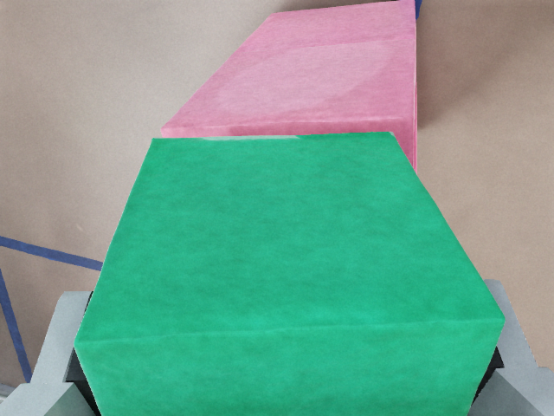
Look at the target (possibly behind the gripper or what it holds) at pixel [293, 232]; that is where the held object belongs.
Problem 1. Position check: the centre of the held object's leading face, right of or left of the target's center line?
Left

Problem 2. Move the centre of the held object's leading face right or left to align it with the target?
Right

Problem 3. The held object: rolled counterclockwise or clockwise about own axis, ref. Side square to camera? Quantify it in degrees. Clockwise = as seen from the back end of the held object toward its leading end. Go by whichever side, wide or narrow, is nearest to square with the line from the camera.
1° counterclockwise

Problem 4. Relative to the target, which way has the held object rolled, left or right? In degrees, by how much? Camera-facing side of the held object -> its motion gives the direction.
7° right

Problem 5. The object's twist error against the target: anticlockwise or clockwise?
The twist error is clockwise.

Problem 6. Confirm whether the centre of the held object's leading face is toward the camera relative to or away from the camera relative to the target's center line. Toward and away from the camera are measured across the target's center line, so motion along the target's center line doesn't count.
Toward

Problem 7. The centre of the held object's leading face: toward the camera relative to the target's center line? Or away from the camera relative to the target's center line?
Toward

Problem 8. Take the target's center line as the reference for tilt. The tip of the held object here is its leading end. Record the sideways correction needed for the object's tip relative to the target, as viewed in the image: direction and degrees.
Right, 13°

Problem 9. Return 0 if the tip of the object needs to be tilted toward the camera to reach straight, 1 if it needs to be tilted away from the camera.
0

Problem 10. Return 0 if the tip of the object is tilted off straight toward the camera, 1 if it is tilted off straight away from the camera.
1

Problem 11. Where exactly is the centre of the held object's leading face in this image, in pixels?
[274, 240]

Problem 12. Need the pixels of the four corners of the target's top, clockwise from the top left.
[156, 126], [414, 117], [412, 323], [211, 309]

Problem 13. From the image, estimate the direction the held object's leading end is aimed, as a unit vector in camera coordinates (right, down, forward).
[-0.01, -0.56, 0.83]

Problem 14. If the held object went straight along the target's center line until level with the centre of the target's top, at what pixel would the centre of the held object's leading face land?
[287, 205]

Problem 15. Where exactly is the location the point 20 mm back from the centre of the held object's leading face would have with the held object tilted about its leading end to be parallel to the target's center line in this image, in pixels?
[249, 306]
